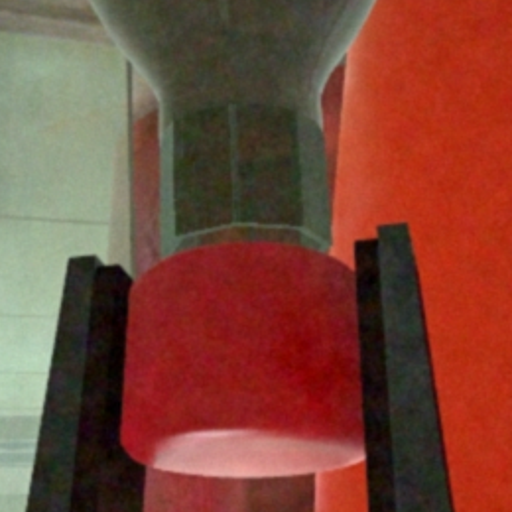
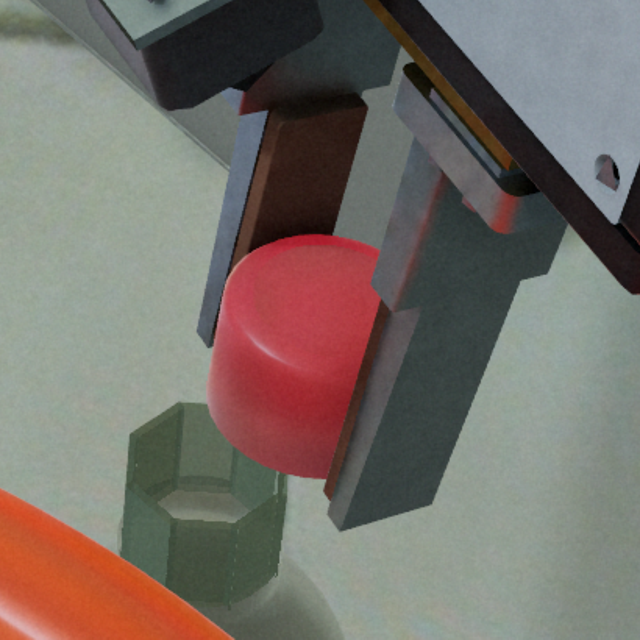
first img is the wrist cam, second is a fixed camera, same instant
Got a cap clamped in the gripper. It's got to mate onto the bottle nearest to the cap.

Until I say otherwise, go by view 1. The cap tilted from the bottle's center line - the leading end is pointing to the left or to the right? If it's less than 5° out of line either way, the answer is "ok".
ok
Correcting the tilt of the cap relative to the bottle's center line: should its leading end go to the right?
no
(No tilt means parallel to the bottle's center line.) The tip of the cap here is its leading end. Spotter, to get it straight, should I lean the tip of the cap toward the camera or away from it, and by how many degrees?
Toward the camera, 5°
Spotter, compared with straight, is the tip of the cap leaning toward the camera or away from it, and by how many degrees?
Away from the camera, 5°
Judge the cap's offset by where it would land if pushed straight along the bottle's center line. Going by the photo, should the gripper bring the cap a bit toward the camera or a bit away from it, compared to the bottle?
A bit away from the camera, 15 mm.
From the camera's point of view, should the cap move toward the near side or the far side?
Toward the far side.
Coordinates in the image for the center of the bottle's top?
(246, 251)
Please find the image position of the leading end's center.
(250, 283)
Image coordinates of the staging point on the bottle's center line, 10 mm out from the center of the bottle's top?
(249, 316)
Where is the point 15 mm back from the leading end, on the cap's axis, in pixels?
(250, 395)
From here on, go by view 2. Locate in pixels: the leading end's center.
(308, 410)
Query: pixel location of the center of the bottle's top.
(207, 465)
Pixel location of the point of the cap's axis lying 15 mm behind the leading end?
(324, 339)
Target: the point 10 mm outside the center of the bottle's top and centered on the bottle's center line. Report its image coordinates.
(211, 421)
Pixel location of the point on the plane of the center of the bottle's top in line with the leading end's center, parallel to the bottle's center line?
(303, 450)
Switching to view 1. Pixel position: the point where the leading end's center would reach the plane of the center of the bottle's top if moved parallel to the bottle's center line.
(247, 216)
